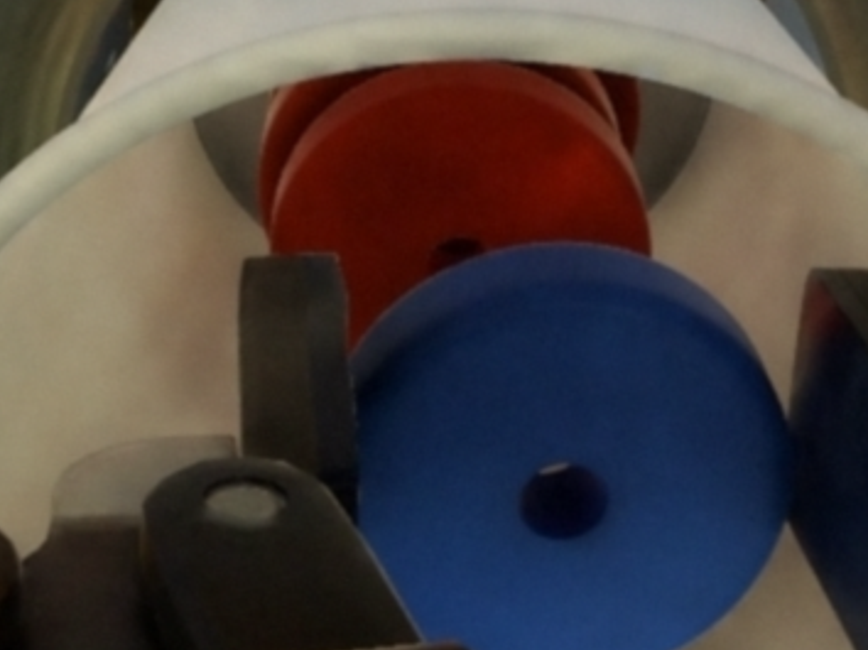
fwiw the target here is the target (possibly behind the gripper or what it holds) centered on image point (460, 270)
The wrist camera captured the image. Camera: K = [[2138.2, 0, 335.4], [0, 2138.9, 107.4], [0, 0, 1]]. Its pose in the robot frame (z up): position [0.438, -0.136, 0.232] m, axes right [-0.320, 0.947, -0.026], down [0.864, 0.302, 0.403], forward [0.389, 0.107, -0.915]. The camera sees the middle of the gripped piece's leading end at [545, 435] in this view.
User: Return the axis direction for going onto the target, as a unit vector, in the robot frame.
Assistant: [0.00, 0.00, -1.00]
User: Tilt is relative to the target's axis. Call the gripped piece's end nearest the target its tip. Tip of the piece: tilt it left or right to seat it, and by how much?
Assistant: Right by 4°
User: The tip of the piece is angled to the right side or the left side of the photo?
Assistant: It is angled to the left side.
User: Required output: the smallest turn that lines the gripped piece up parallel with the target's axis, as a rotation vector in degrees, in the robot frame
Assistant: [4, 2, 0]
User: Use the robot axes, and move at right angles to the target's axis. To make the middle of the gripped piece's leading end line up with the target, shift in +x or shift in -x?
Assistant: +x
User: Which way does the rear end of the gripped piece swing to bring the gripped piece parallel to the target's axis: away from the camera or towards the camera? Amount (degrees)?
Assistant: 0 degrees
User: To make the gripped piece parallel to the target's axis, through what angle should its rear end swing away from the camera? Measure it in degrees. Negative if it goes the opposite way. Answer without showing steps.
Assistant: 0
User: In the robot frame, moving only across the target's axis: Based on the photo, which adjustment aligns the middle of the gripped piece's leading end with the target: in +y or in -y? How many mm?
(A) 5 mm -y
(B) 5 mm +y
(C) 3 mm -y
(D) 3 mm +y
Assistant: A
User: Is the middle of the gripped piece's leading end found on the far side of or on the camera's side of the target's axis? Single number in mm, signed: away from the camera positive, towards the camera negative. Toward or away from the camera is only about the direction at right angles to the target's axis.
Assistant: -1
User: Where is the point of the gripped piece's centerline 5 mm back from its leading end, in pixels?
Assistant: [554, 468]
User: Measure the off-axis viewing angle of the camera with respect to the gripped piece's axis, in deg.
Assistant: 33 degrees
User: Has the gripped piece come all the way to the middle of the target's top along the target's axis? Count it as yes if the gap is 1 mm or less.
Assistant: no
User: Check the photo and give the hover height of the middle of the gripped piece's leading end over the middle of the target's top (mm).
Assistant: 31 mm
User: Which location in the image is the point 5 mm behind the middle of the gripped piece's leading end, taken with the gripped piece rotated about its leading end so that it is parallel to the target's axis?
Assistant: [549, 469]
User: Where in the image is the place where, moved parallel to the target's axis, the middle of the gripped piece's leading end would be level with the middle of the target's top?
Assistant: [524, 257]
